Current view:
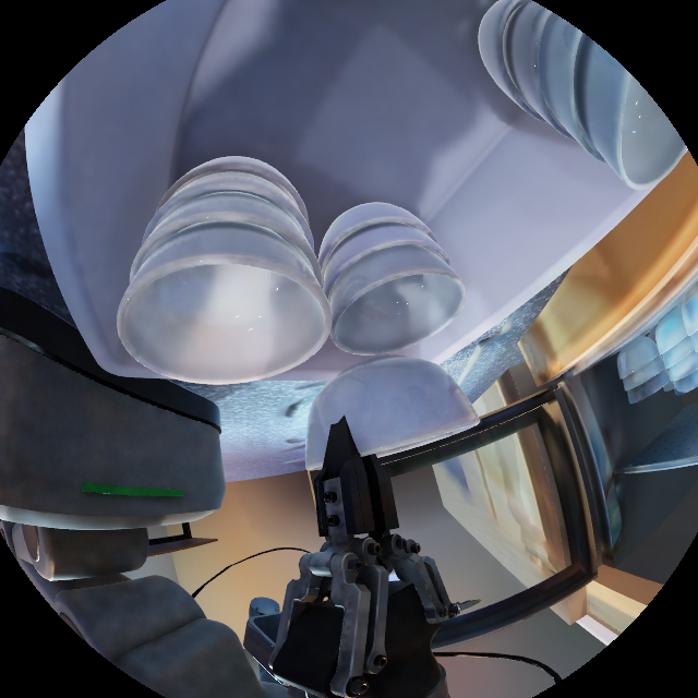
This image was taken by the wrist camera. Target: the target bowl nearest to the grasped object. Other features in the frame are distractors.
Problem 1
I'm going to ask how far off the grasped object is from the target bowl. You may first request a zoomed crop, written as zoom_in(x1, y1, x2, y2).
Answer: zoom_in(150, 150, 580, 580)
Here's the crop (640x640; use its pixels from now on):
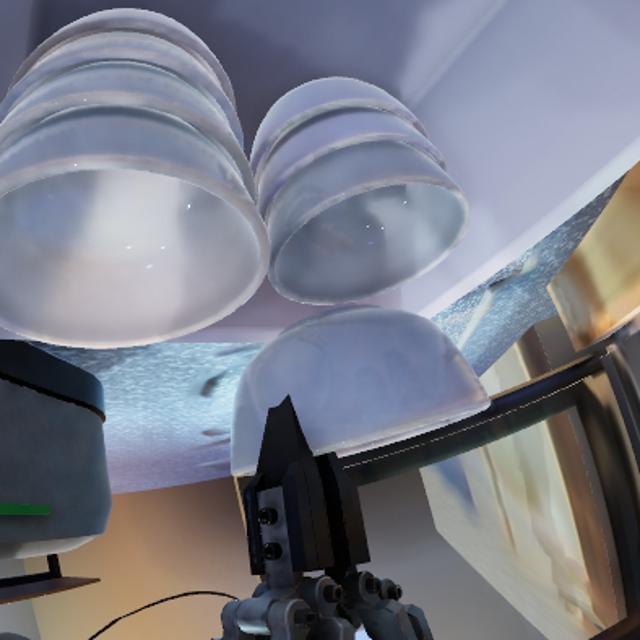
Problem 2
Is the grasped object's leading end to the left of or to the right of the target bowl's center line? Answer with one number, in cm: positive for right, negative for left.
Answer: -3.2
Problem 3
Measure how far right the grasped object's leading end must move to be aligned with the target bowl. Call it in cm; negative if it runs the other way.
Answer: 3.2
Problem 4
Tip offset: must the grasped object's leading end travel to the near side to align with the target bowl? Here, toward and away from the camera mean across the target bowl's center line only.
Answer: no
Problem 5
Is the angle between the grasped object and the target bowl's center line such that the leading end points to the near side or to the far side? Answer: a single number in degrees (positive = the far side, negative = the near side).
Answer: -1
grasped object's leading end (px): (332, 331)
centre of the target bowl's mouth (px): (374, 253)
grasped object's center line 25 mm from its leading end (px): (346, 383)
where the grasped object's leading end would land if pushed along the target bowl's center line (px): (311, 262)
